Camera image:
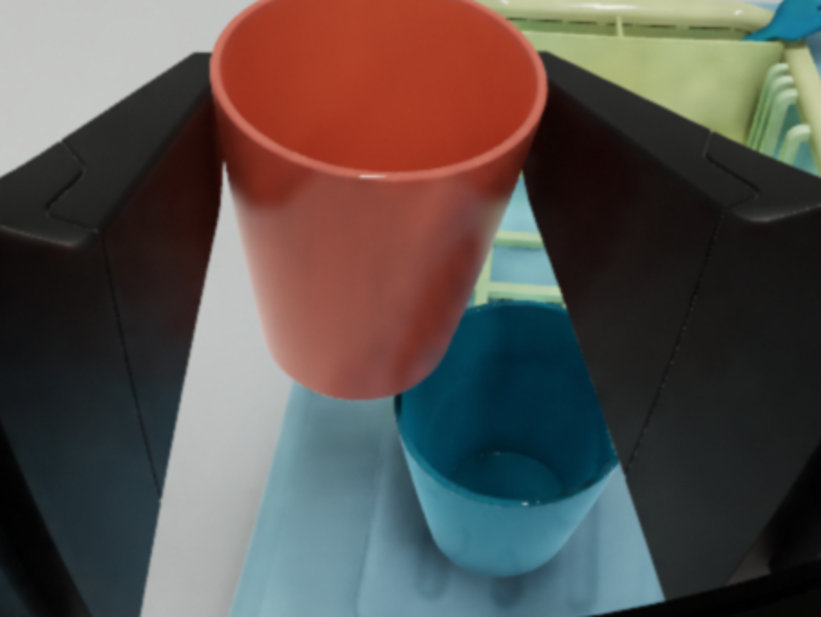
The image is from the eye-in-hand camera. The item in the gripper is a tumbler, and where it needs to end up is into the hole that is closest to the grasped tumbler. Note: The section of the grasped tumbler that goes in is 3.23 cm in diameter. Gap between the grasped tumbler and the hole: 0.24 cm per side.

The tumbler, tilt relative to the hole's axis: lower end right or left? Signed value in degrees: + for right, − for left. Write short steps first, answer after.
Lower end at (356, 323)
50 mm back along its center line: (378, 80)
If it were straight, that would be at (322, 83)
The difference has a component of 54.9 px right
At about 8.15 px/mm, that's 54.9 / 8.15 = 6.7 mm
Its top leans asin(6.7 / 50) = 8° that way, so its lower end points left
Final answer: -8
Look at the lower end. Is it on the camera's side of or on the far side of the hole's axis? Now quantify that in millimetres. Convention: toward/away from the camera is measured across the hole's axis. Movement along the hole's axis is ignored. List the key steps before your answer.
Lower end at (356, 323), hole at (518, 395)
Gap along the axis ≈ 10.1 mm
Pushed straight in, it lands at (360, 356)
Its miss has a component of 44.0 px away from the camera
Scale that way ≈ 4.94 px/mm
Offset = 44.0 / 4.94 = 8.9 mm
Final answer: Far side, 8.9 mm
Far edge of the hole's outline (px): (510, 304)
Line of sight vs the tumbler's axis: 36°
